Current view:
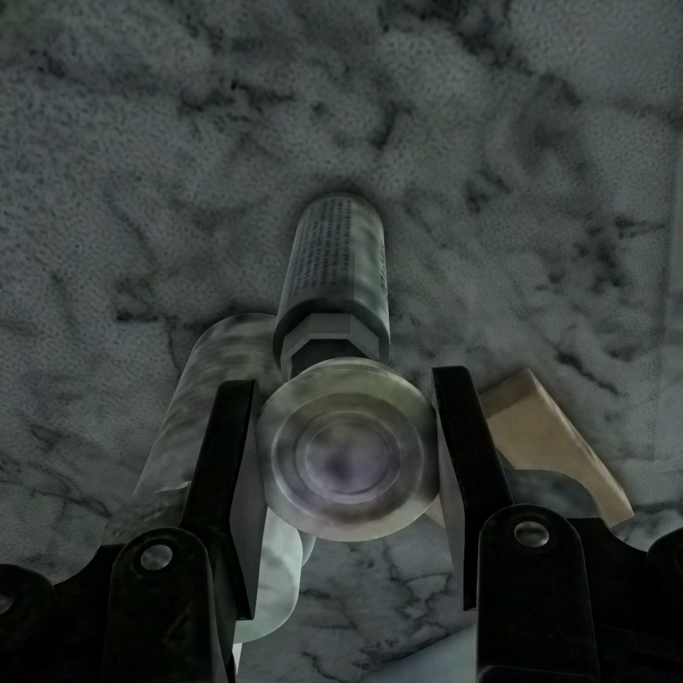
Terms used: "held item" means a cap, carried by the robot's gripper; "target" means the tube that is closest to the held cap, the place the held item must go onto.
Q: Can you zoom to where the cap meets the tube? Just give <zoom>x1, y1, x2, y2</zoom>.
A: <zoom>180, 200, 520, 540</zoom>
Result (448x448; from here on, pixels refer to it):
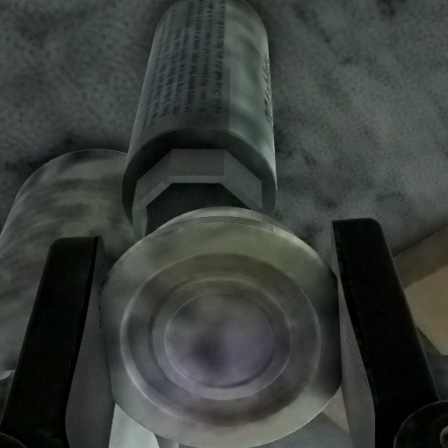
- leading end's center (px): (223,295)
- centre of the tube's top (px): (197,231)
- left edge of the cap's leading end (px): (125,289)
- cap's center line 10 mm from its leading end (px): (221,331)
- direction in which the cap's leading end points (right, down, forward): [0.04, -0.38, 0.92]
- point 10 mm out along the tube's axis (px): (194,265)
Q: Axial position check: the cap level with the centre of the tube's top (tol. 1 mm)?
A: no
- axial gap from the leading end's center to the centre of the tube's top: 24.5 mm
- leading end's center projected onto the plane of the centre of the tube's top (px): (226,205)
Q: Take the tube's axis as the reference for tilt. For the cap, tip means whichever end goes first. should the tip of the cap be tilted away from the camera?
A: no
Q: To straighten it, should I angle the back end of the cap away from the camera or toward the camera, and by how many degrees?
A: Away from the camera, 8 degrees
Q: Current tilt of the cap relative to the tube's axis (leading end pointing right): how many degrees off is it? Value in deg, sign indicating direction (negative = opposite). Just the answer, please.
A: +1
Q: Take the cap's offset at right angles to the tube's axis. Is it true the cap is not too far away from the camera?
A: Yes
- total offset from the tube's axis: 7.2 mm
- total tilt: 8°
